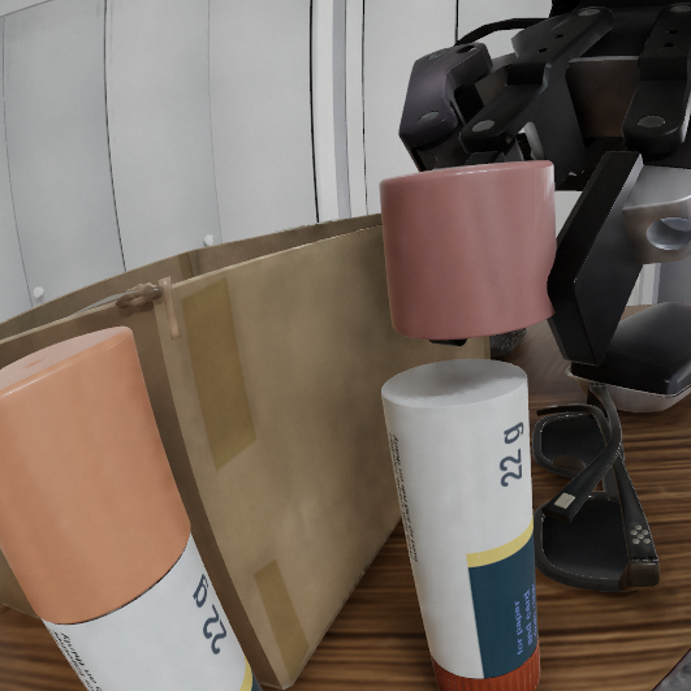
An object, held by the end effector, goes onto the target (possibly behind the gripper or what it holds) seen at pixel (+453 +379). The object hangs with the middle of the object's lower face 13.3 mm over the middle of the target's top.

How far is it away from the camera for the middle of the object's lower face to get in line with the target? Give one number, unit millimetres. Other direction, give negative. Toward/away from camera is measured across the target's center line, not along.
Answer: 6

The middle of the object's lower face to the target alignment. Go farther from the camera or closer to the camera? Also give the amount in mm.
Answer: Farther, 6 mm

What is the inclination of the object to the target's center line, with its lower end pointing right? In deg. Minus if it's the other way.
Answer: 3

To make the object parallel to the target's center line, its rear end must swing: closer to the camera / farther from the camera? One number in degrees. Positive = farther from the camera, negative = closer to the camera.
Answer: 4
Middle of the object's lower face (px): (475, 313)
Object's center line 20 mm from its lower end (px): (463, 194)
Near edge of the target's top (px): (454, 406)
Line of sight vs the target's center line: 72°
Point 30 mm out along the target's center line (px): (441, 215)
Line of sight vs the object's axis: 74°
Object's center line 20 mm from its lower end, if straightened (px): (469, 194)
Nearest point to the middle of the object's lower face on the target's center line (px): (447, 308)
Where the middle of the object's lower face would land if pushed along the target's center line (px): (480, 387)
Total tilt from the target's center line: 5°
